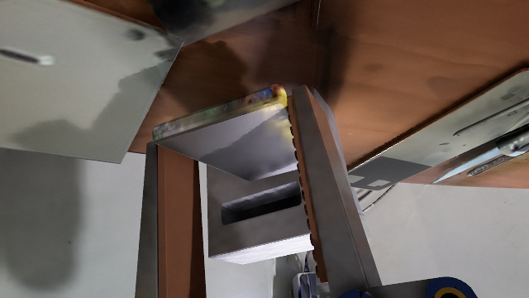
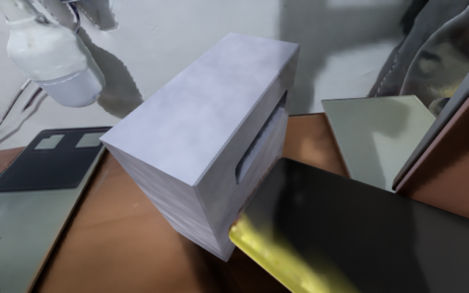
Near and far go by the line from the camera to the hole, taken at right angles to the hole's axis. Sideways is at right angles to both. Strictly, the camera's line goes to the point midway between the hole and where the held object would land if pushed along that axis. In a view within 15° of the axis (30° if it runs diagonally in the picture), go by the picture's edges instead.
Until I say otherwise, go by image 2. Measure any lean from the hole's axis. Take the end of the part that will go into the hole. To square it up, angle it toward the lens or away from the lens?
Toward the lens
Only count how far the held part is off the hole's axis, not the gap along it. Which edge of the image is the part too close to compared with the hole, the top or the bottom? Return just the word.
bottom
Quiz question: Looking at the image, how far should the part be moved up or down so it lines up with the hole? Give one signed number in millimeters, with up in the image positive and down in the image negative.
+22.4 mm
